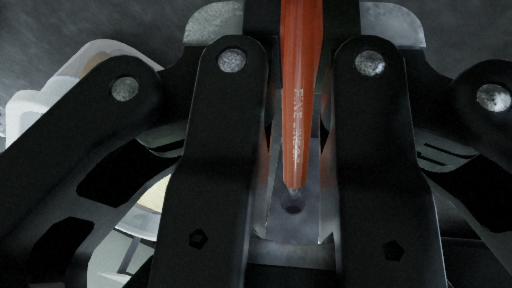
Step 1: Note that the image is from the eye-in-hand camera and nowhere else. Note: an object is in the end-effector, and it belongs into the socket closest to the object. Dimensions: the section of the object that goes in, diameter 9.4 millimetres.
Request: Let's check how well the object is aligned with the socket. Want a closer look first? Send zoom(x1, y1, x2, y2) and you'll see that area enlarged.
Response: zoom(240, 150, 340, 250)
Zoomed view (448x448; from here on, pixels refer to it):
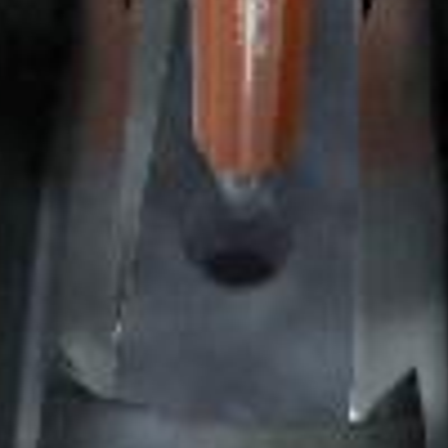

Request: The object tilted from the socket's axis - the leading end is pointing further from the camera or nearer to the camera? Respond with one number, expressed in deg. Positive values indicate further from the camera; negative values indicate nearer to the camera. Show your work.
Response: Leading end at (242, 223)
30 mm back along its center line: (246, 93)
If it were straight, that would be at (244, 108)
The difference has a component of 14.9 px further from the camera
At about 7.97 px/mm, that's 14.9 / 7.97 = 1.9 mm
Its back end leans asin(1.9 / 30) = 4° that way, so its leading end points nearer to the camera
So: -4

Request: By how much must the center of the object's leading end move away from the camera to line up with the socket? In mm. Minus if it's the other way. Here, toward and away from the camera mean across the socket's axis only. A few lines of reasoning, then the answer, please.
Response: Leading end at (242, 223), socket at (236, 233)
Gap along the axis ≈ 1.1 mm
Pushed straight in, it lands at (242, 226)
Its miss has a component of 7.7 px further from the camera
Scale that way ≈ 7.3 px/mm
Offset = 7.7 / 7.3 = 1.1 mm
So: -1.1
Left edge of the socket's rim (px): (180, 232)
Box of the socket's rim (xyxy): [180, 182, 293, 287]
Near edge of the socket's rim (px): (235, 287)
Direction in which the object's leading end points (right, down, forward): [0.08, 0.61, 0.79]
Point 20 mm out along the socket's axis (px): (237, 162)
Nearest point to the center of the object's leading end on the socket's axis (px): (236, 230)
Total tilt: 4°
